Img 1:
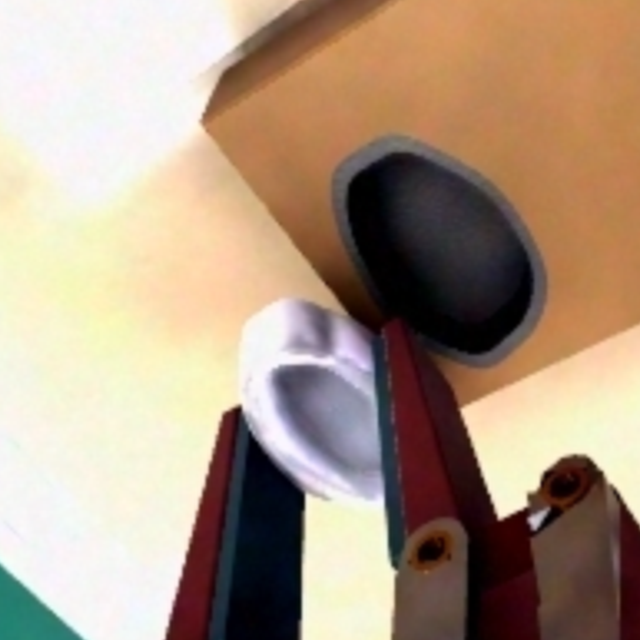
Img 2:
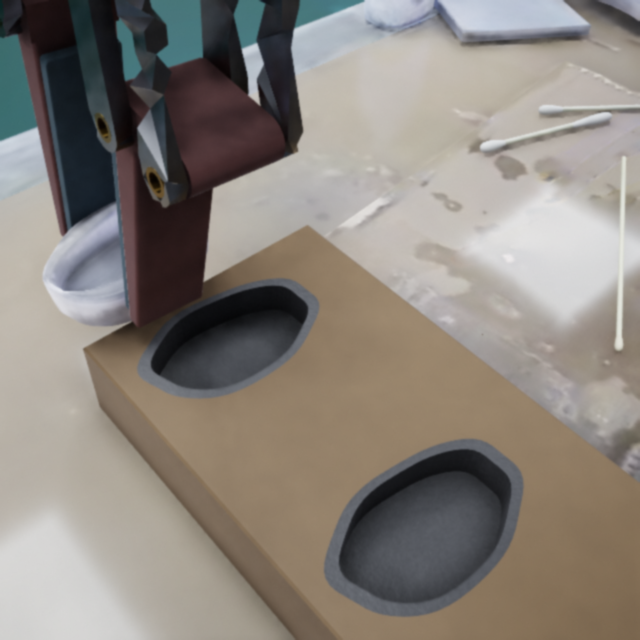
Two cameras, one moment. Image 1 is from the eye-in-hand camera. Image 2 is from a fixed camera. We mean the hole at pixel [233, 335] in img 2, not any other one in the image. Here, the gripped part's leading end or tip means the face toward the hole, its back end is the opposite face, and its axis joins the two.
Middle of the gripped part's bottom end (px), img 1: [332, 381]
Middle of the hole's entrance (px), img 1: [442, 257]
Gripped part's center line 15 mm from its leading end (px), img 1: [339, 433]
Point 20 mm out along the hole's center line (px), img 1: [447, 315]
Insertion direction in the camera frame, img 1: [0.06, -0.46, 0.89]
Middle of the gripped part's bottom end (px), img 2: [136, 274]
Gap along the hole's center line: 5.9 mm
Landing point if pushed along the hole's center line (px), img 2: [138, 288]
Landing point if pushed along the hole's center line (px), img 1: [334, 364]

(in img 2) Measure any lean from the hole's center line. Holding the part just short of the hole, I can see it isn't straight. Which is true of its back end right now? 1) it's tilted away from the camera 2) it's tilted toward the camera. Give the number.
2

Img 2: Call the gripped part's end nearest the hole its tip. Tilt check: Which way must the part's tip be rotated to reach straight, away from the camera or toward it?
The tip must be rotated 8° toward the camera.

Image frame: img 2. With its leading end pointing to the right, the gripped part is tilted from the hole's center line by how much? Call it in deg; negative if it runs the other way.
3

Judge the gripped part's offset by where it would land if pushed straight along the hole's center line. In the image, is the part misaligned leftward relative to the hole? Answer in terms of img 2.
Yes

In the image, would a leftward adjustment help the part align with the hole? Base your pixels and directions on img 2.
No

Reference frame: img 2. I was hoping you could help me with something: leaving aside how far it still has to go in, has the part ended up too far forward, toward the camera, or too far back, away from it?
back

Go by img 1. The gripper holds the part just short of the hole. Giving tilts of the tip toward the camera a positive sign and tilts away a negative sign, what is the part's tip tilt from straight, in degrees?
+3°
